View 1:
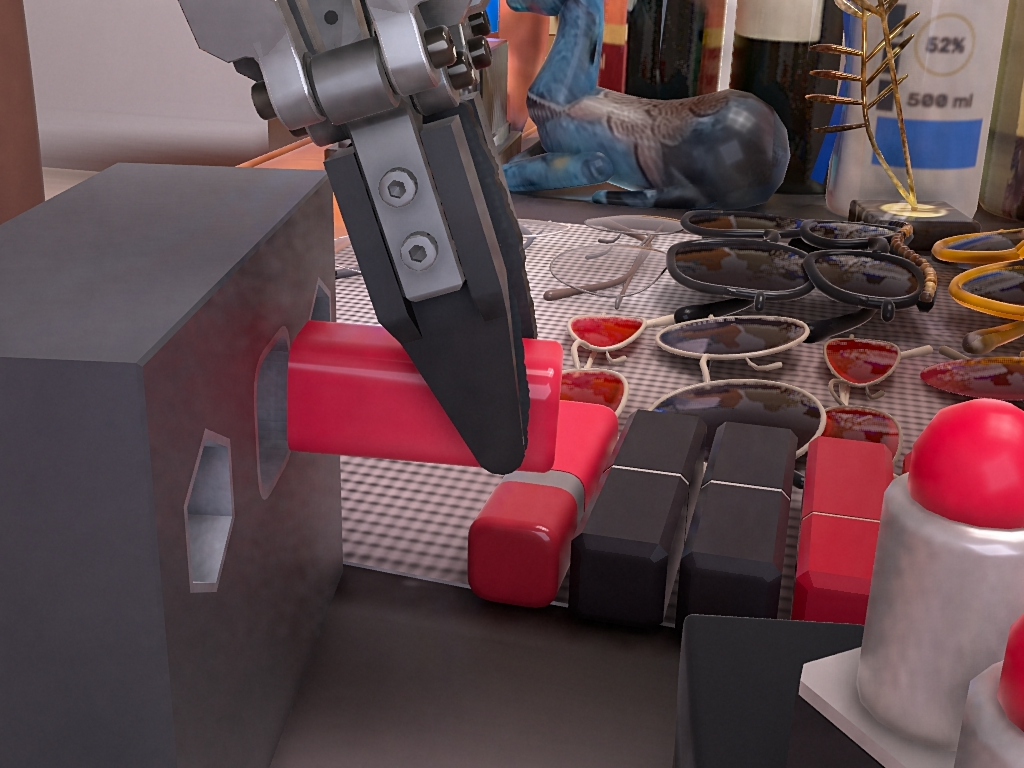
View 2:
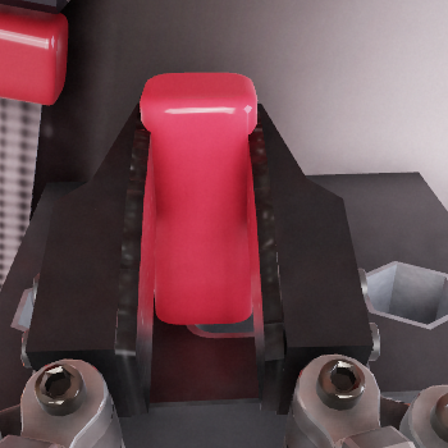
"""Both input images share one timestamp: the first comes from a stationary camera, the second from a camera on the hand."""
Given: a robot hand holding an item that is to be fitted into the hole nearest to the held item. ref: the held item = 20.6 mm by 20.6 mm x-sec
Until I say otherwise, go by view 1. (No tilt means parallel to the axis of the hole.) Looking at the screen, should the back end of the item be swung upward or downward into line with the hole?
upward
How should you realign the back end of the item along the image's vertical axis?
Tilt it up
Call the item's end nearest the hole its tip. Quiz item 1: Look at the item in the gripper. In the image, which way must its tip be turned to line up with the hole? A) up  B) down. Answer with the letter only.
B
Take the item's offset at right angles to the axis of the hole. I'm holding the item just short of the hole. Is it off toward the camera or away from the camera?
It's off away from the camera.
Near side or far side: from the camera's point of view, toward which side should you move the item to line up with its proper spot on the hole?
Near side
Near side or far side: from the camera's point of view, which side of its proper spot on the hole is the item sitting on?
Far side
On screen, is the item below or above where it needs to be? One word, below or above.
above
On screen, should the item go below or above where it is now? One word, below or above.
below
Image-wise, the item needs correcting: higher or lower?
Lower
